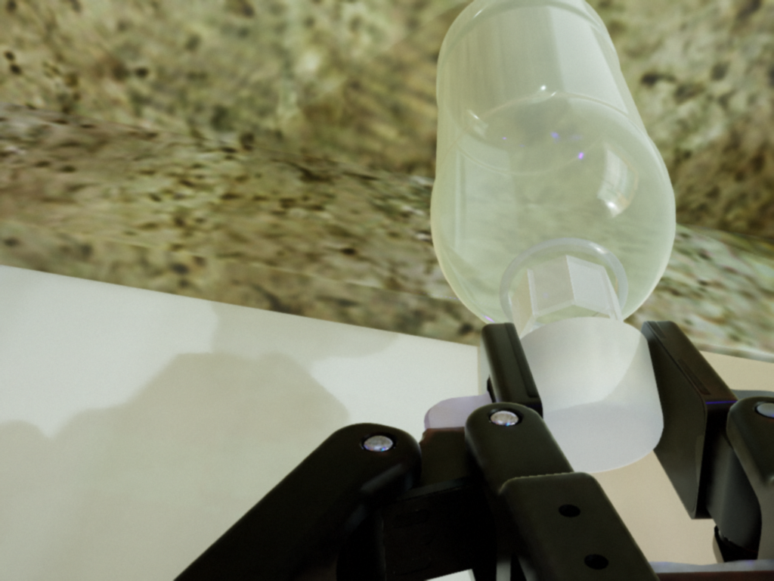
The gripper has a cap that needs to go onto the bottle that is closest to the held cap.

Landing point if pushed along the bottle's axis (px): (574, 343)
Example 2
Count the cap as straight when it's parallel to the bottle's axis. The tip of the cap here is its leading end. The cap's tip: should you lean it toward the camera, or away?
away
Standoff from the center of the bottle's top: 4.7 mm
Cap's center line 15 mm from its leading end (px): (588, 424)
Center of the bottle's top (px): (571, 343)
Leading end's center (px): (577, 358)
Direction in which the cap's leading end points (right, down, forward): [0.01, -0.78, 0.63]
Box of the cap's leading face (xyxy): [506, 316, 649, 394]
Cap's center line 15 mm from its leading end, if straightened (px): (586, 410)
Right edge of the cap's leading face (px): (649, 347)
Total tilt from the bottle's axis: 16 degrees
